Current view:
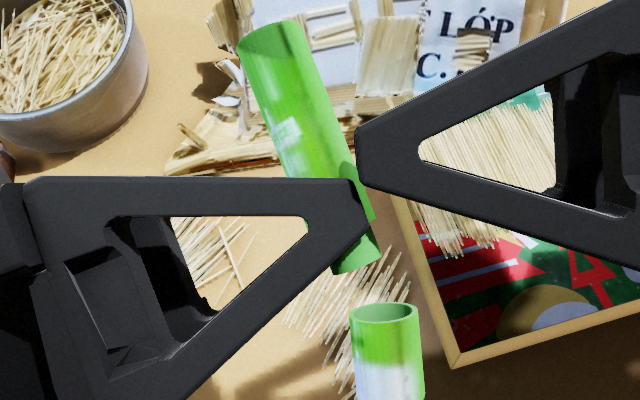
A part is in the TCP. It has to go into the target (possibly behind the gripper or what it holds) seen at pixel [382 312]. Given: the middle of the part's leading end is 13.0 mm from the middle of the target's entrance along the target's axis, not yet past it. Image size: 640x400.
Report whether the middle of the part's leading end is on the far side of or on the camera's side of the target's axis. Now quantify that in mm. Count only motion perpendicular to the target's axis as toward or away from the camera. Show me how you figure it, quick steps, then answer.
Leading end at [357, 264], target at [382, 312]
Gap along the axis ≈ 13.0 mm
Pushed straight in, it lands at [362, 310]
Its miss has a component of 3.8 px away from the camera
Scale that way ≈ 1.09 px/mm
Offset = 3.8 / 1.09 = 3.5 mm
=> far side, 3.5 mm
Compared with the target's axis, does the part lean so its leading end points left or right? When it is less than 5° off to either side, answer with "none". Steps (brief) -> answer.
Leading end at [357, 264]
50 mm back along its center line: [291, 96]
If it were straight, that would be at [339, 82]
The difference has a component of 50.0 px left
At about 3.67 px/mm, that's 50.0 / 3.67 = 13.6 mm
Its rear end leans asin(13.6 / 50) = 16° that way, so its leading end points right
=> right
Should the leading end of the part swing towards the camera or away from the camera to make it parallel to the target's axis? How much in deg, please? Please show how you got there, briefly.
If it were straight, the part would be seen about 77° from end-on
It's seen about 83° from end-on
Its rear end leans 83 - 77 = 6° away from the camera, so its leading end points towards the camera
=> away, 6°
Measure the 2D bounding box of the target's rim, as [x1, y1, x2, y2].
[354, 303, 412, 321]
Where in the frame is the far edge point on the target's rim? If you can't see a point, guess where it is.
[381, 303]
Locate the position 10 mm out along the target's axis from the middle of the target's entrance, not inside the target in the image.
[379, 276]
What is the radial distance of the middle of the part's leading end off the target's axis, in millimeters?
6.6 mm
